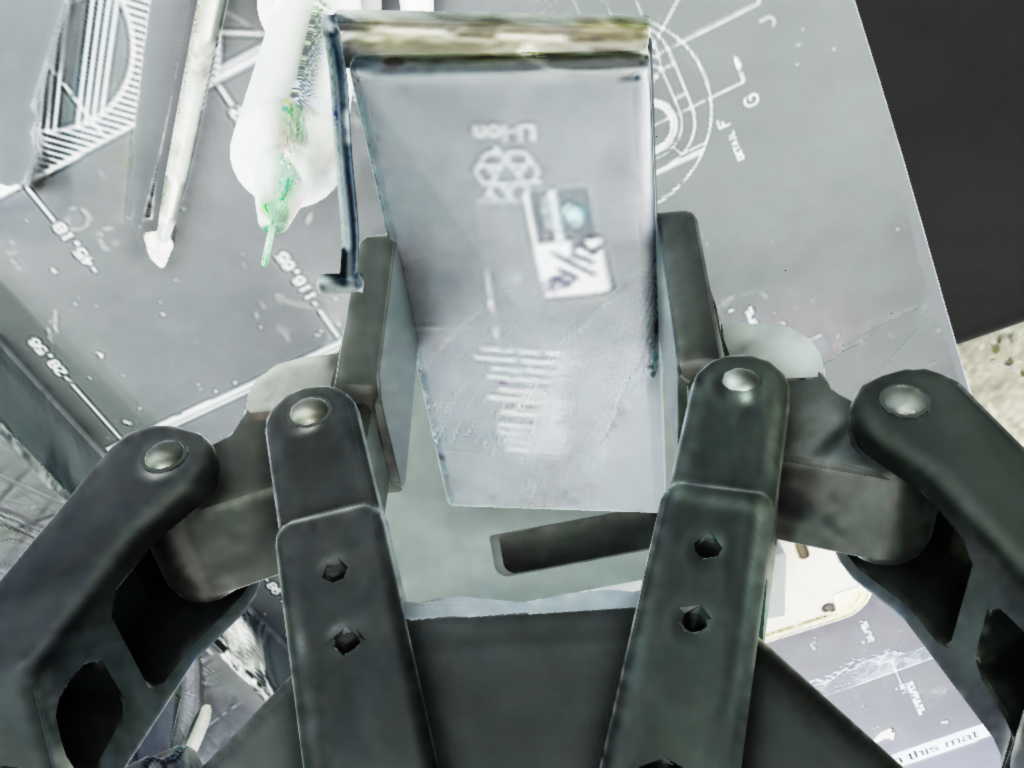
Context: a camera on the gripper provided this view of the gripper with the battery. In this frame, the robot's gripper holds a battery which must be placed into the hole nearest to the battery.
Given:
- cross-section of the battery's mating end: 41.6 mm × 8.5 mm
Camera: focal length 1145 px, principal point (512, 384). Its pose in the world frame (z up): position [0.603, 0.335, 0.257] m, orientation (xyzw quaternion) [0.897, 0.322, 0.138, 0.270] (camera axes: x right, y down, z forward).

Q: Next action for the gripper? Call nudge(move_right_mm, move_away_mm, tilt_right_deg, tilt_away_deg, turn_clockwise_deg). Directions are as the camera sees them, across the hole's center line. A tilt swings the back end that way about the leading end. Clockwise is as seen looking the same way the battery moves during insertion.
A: nudge(9.3, 10.7, -1, 8, -16)
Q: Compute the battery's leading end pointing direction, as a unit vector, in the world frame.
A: [0.73, -0.67, -0.14]
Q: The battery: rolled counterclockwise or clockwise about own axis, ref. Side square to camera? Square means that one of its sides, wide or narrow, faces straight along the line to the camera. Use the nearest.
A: clockwise
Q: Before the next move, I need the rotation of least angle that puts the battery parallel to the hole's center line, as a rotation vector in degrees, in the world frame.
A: [-6, -6, 0]
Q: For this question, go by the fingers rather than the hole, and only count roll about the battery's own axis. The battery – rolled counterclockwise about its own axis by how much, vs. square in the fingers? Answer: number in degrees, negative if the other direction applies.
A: -6.5
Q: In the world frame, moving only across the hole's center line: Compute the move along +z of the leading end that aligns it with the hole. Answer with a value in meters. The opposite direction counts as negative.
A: -0.0102
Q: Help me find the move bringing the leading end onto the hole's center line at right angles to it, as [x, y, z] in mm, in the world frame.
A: [6.6, 7.3, -10.2]
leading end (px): (556, 497)
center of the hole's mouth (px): (607, 535)
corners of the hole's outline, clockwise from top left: (498, 535), (704, 497), (721, 534), (505, 575)
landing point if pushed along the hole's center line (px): (566, 576)
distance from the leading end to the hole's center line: 0.0142 m
